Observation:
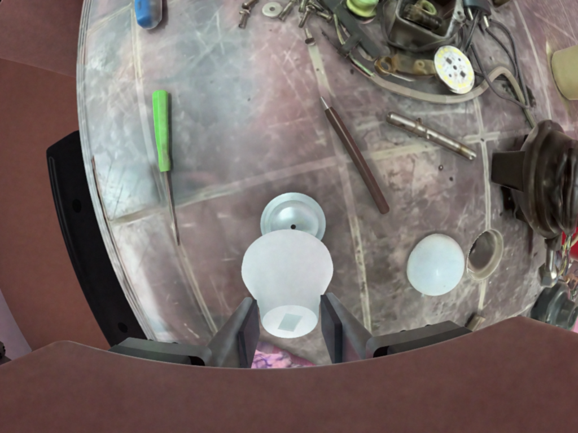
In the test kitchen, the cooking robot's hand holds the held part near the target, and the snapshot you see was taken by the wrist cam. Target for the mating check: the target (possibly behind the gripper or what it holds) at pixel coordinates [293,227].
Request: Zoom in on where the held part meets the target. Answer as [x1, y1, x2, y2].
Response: [200, 180, 370, 350]
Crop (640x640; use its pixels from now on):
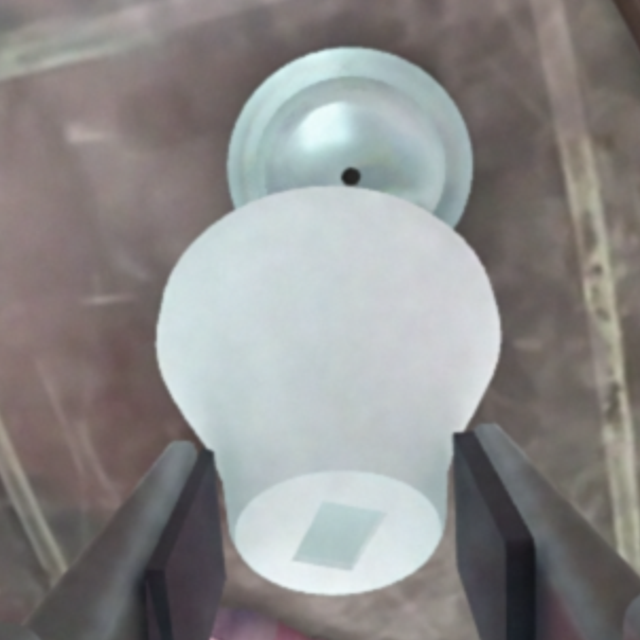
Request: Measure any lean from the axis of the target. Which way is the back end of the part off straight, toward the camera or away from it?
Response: Away from the camera, by 14.6°.
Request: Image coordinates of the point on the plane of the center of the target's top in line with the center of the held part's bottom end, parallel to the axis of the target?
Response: (327, 262)
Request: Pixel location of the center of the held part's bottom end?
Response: (327, 324)
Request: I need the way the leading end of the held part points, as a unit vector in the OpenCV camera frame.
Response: [-0.04, -0.46, 0.89]
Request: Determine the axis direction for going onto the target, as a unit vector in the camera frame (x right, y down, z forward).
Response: [-0.01, -0.23, 0.97]
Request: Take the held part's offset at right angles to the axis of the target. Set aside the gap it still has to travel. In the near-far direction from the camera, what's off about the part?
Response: It's too far from the camera.
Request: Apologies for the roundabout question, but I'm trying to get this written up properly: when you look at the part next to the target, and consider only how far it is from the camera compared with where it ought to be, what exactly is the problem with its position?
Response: It's too far from the camera
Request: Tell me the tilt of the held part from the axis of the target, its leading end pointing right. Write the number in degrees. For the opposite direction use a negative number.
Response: -1.1
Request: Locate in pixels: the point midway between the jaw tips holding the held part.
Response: (338, 509)
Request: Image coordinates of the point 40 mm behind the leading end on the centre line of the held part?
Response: (336, 499)
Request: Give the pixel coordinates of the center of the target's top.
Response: (351, 177)
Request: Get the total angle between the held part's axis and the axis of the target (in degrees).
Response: 14.6°
